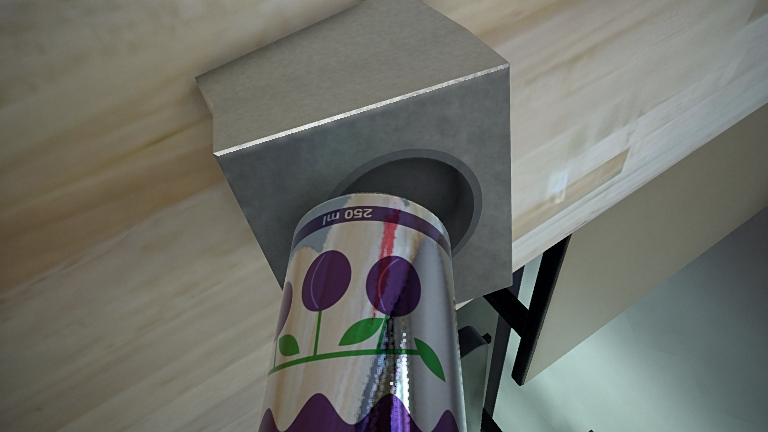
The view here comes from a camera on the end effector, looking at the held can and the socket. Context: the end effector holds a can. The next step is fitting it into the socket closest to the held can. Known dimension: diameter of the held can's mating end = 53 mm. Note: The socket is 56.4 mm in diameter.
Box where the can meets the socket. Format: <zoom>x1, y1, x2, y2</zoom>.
<zoom>170, 52, 550, 432</zoom>
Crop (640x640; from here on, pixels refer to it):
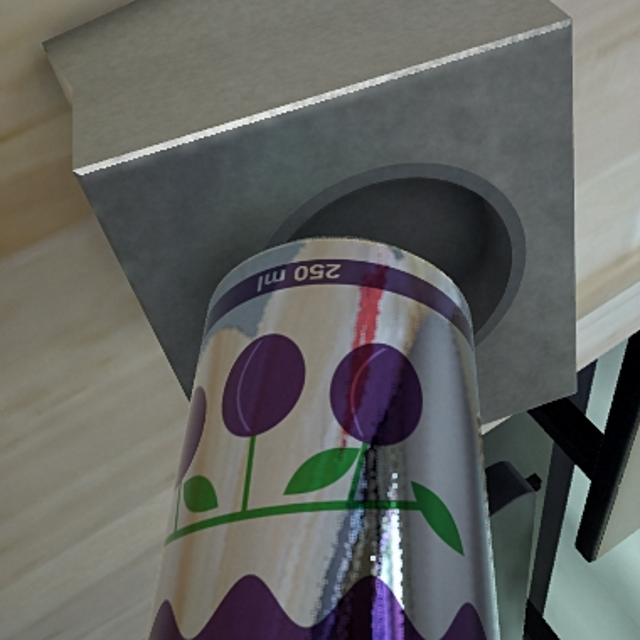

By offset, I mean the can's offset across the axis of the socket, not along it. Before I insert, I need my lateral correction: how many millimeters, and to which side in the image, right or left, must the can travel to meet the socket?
11.7 mm, right

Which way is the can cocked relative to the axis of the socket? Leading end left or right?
Right

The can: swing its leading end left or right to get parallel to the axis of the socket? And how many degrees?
Left, 18°

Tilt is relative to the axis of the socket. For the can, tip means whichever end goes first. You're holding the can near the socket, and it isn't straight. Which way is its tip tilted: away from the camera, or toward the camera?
toward

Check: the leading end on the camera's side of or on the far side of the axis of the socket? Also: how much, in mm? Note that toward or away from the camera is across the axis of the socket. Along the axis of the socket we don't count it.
Camera's side, 6.9 mm

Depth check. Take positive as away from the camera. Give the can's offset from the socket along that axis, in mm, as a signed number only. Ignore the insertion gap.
-6.9
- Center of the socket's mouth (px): [391, 289]
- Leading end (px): [340, 310]
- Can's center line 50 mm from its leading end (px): [329, 543]
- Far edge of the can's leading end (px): [372, 373]
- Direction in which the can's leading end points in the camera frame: [0.02, -0.74, 0.67]
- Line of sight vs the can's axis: 50°
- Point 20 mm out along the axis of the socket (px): [420, 351]
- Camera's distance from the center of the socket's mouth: 17.8 cm
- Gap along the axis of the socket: 7.1 mm
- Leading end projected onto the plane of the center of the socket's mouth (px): [332, 289]
